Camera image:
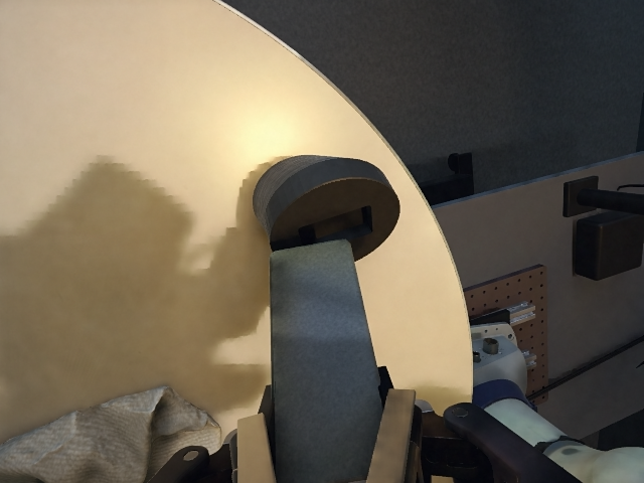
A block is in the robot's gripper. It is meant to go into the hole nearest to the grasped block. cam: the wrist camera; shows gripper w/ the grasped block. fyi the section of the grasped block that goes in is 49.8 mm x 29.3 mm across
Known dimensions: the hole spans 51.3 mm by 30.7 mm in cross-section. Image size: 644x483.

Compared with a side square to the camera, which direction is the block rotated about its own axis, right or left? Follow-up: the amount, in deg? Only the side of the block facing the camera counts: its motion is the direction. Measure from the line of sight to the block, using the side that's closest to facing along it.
Left, 4.5°

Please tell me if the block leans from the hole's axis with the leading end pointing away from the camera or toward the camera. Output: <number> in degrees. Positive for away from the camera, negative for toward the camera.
6.9

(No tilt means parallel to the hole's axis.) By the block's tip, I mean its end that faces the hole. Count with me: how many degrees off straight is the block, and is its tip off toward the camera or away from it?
6.9 degrees, away from the camera.

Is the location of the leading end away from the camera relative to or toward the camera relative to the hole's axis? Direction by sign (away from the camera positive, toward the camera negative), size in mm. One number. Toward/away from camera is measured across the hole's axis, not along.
-11.2

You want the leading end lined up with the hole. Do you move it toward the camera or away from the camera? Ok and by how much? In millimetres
Away, 11.2 mm

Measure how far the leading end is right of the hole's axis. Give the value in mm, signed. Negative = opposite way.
-21.6

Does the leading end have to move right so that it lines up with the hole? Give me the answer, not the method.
Yes

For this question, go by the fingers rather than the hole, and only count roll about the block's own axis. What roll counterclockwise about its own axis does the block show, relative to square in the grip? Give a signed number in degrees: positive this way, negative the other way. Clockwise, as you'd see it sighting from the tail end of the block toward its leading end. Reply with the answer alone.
0.1

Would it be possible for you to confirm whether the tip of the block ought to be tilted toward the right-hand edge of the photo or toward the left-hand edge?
It ought to be tilted toward the left-hand edge.

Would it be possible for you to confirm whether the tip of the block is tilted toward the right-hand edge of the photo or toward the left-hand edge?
It is tilted toward the right-hand edge.

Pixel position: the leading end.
(312, 258)

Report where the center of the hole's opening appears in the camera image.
(337, 230)

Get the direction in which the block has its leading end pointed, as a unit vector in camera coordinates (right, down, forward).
[-0.11, -0.72, 0.69]

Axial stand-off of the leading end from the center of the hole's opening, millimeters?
22.4 mm

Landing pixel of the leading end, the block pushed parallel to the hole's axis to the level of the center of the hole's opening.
(303, 232)

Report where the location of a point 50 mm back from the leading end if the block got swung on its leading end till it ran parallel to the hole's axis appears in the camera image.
(336, 328)
